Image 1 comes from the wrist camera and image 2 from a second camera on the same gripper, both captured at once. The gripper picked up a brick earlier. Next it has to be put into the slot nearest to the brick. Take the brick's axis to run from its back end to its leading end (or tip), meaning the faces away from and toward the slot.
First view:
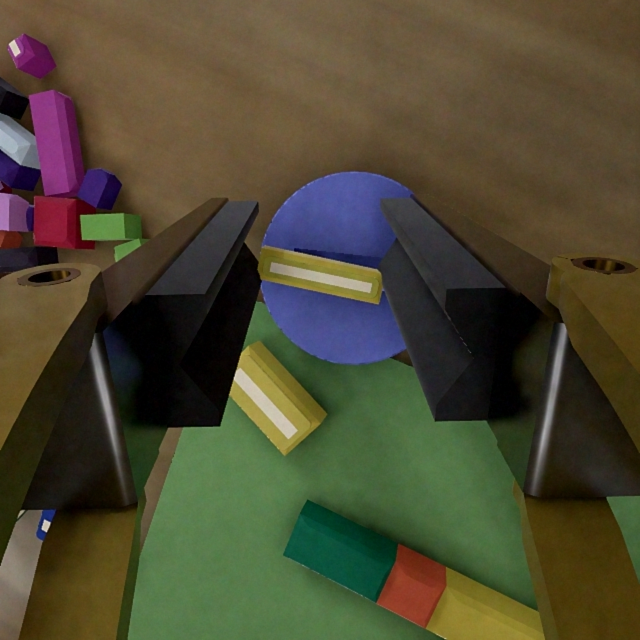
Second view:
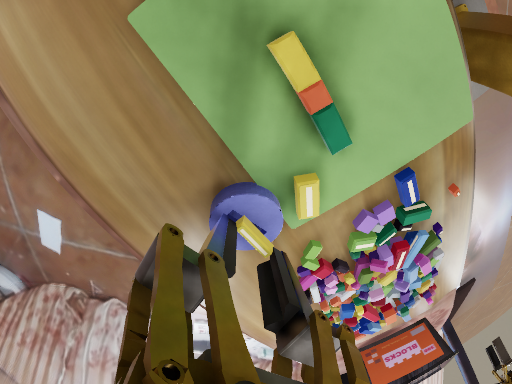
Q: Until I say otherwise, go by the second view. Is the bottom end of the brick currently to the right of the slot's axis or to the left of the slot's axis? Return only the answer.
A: right

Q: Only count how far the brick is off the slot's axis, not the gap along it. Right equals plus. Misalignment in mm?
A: 5.6 mm

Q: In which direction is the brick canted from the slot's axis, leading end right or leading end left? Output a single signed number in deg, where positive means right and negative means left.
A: 7.5

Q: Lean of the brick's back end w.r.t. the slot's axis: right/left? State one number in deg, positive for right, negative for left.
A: -7.5

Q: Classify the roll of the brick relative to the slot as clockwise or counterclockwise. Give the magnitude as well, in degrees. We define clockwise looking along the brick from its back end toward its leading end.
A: 6.4 degrees clockwise

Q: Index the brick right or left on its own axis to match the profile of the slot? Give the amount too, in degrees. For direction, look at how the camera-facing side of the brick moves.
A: 6.4 degrees left

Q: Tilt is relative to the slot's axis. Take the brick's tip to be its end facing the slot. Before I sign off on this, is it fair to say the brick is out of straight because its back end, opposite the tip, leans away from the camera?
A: No

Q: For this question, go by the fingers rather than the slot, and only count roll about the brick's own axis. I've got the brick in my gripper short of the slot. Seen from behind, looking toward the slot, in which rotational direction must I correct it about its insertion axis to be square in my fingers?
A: Counter-clockwise

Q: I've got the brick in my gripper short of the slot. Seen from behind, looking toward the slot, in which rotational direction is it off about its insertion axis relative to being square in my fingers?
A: Clockwise

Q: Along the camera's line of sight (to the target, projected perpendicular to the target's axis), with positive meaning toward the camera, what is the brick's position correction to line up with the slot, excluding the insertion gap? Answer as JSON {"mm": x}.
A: {"mm": 4.2}

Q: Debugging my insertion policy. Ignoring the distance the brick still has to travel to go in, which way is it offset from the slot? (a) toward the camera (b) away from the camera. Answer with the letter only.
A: b
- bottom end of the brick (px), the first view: (320, 272)
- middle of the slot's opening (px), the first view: (349, 270)
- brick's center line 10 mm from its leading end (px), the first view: (321, 276)
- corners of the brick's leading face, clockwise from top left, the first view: (265, 245), (381, 270), (374, 298), (259, 273)
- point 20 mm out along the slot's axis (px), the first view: (335, 272)
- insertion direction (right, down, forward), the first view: [0.23, -0.12, 0.97]
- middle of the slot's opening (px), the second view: (246, 225)
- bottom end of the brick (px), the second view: (255, 233)
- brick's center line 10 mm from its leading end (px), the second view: (254, 241)
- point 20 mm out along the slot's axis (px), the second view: (248, 244)
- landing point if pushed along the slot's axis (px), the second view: (254, 228)
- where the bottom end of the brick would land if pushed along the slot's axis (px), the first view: (324, 271)
